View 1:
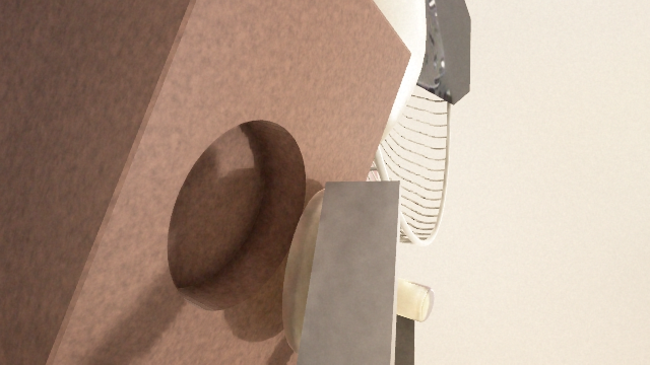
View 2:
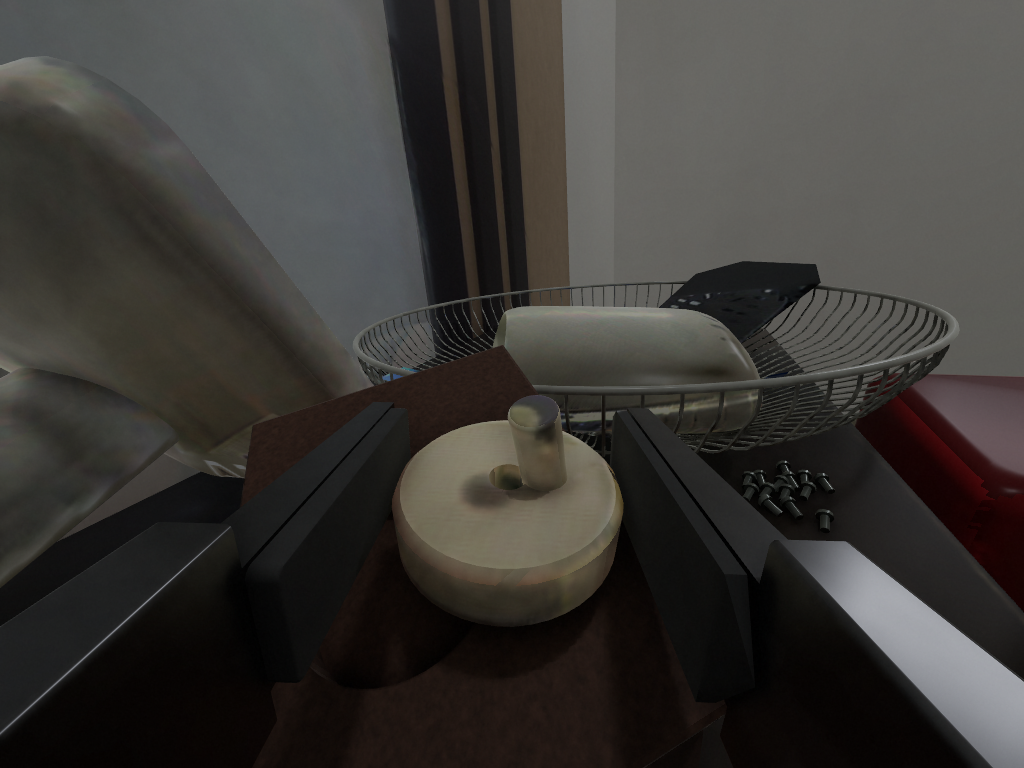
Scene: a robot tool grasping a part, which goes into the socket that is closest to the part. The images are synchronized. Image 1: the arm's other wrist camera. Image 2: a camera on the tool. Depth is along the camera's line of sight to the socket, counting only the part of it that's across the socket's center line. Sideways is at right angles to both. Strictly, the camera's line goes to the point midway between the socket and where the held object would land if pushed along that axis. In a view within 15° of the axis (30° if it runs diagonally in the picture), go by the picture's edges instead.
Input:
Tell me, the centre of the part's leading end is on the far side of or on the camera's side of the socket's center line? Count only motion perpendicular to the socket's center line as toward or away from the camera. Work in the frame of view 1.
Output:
Far side
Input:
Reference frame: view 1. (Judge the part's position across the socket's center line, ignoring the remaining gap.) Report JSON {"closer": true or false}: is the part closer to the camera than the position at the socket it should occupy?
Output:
{"closer": false}
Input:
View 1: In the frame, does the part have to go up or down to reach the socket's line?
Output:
It has to go up in the frame.
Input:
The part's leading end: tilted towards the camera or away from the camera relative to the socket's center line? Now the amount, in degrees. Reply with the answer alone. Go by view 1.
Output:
10 degrees towards
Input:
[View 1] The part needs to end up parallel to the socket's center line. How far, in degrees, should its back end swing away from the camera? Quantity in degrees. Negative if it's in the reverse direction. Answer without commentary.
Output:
-10
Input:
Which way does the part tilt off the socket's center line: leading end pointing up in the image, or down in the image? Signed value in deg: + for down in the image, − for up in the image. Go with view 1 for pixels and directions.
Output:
+12
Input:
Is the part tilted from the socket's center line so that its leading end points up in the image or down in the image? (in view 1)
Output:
Down
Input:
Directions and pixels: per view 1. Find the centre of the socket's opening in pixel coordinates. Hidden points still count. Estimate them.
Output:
x=246, y=217
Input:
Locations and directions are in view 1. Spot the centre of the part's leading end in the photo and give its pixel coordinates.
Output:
x=315, y=269
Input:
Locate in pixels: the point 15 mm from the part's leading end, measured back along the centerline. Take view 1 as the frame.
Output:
x=375, y=280
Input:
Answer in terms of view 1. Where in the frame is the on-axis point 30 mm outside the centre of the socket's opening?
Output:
x=367, y=264
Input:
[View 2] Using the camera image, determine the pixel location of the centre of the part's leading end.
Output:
x=507, y=525
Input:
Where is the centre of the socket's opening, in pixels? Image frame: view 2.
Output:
x=395, y=561
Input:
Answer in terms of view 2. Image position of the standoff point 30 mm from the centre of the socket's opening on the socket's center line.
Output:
x=339, y=475
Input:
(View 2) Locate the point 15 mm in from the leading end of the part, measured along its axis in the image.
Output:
x=508, y=464
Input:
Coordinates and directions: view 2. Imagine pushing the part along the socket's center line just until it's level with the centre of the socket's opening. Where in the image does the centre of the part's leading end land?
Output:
x=511, y=543
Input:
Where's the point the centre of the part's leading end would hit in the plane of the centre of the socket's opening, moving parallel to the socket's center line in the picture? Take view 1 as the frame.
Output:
x=291, y=258
